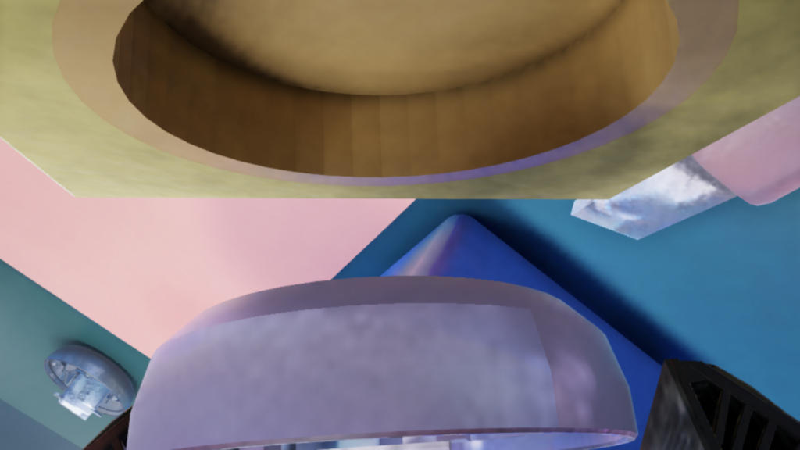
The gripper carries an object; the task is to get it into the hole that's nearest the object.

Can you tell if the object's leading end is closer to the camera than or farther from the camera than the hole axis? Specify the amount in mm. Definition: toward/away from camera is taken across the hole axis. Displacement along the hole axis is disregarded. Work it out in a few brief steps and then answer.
Leading end at (381, 335), hole at (397, 100)
Gap along the axis ≈ 28.1 mm
Pushed straight in, it lands at (375, 149)
Its miss has a component of 48.4 px farther from the camera
Scale that way ≈ 2.67 px/mm
Offset = 48.4 / 2.67 = 18.1 mm
Answer: farther, 18.1 mm
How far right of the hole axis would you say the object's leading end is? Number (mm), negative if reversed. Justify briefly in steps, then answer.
Leading end at (381, 335), hole at (397, 100)
Gap along the axis ≈ 28.1 mm
Pushed straight in, it lands at (375, 149)
Its miss has a component of 24.3 px left
Scale that way ≈ 7.17 px/mm
Offset = 24.3 / 7.17 = 3.4 mm
Answer: -3.4
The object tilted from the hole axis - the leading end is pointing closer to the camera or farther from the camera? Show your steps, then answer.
Leading end at (381, 335)
10 mm back along its center line: (384, 407)
If it were straight, that would be at (383, 407)
The difference has a component of 0.9 px closer to the camera
At about 0.48 px/mm, that's 0.9 / 0.48 = 1.9 mm
Its tail end leans asin(1.9 / 10) = 11° that way, so its leading end points farther from the camera
Answer: farther
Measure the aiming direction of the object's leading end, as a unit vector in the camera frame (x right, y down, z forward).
[-0.05, -0.92, 0.39]
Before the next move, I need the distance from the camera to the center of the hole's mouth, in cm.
8.0 cm
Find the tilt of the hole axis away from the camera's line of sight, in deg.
66 degrees
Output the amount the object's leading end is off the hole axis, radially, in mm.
18.4 mm
